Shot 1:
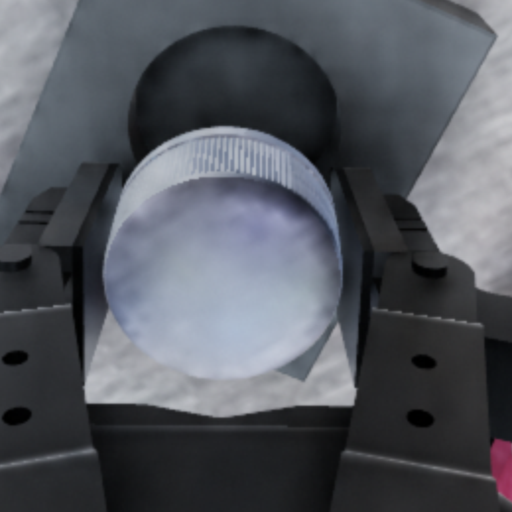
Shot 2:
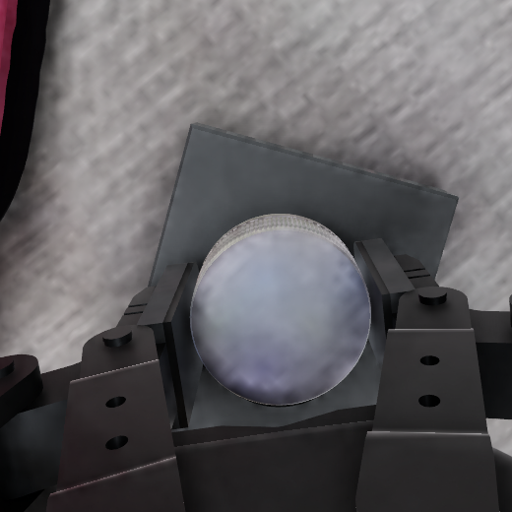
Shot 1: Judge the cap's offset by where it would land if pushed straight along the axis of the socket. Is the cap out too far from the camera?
Yes
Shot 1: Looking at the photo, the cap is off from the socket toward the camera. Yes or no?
No
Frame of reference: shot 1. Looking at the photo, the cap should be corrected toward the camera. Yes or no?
Yes
